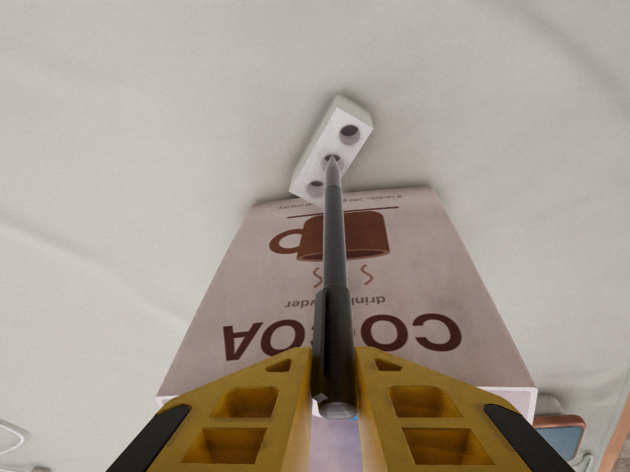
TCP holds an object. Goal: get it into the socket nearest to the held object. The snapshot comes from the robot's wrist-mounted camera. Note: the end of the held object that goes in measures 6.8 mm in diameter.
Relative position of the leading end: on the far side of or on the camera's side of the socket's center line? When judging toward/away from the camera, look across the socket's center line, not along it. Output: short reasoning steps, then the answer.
Leading end at [332, 155], socket at [332, 163]
Gap along the axis ≈ 1.4 mm
Pushed straight in, it lands at [332, 154]
Its miss has a component of 9.3 px towards the camera
Scale that way ≈ 1.63 px/mm
Offset = 9.3 / 1.63 = 5.7 mm
Answer: camera's side
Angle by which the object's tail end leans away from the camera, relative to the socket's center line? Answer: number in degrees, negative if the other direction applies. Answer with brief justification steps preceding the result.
If it were straight, the object would be seen about 21° from end-on
It's seen about 25° from end-on
Its tail end leans 25 - 21 = 4° away from the camera, so its leading end points towards the camera
Answer: 4
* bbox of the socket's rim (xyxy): [322, 154, 342, 172]
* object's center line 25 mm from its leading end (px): [332, 175]
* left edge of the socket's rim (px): [322, 163]
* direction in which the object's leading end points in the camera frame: [0.03, -0.61, 0.79]
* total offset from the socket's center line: 5.7 mm
